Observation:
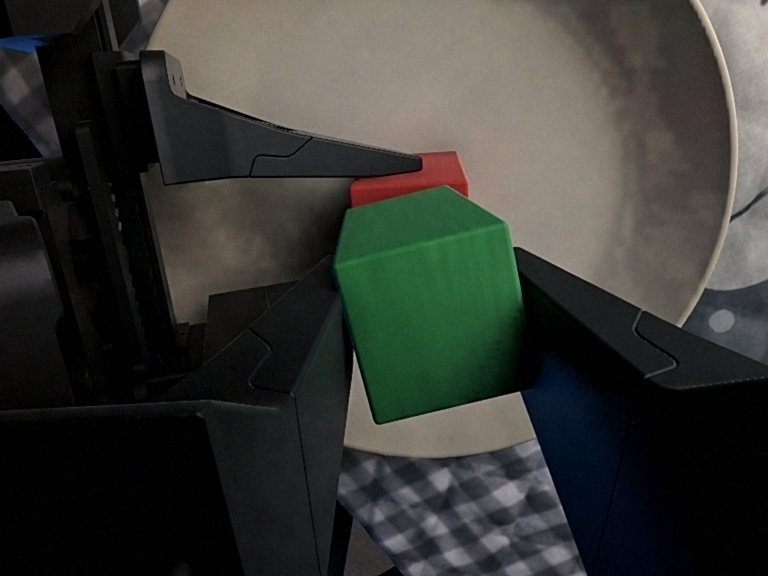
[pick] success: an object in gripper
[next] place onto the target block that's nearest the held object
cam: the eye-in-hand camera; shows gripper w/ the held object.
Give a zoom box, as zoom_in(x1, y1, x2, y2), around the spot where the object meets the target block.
zoom_in(220, 100, 550, 430)
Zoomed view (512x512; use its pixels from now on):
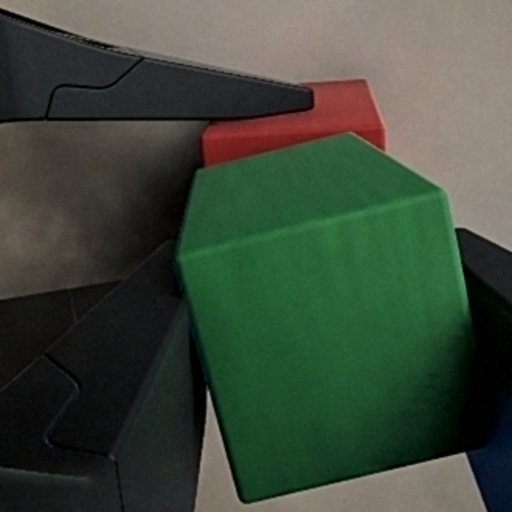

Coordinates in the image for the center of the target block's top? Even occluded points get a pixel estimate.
[296, 220]

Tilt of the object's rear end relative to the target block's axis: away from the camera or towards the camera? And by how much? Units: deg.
towards, 7°

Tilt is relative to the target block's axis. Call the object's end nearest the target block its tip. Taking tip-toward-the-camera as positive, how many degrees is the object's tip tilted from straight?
-7 degrees

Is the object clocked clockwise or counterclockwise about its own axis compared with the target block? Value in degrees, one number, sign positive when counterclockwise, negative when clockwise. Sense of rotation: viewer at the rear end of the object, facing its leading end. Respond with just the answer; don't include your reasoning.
10

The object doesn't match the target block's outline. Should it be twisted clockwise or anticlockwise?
clockwise

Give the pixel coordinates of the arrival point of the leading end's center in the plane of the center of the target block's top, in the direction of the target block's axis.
[292, 223]

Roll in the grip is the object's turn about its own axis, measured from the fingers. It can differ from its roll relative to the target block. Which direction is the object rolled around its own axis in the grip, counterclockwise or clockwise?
counterclockwise

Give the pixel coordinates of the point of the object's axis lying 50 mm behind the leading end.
[321, 307]

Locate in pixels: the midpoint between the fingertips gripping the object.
[304, 274]

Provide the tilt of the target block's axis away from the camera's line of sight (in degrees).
17°

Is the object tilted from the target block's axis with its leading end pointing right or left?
left

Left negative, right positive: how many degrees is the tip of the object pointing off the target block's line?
-6°

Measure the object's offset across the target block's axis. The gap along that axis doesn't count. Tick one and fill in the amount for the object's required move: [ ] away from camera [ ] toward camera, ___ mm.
Toward camera, 1 mm

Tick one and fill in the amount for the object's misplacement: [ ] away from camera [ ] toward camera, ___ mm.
Away from camera, 1 mm

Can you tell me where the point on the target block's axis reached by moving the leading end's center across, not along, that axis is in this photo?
[295, 226]

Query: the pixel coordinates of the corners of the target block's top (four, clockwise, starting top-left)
[197, 134], [385, 123], [389, 302], [213, 309]

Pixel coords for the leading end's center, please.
[291, 229]

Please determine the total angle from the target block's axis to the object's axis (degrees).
9°
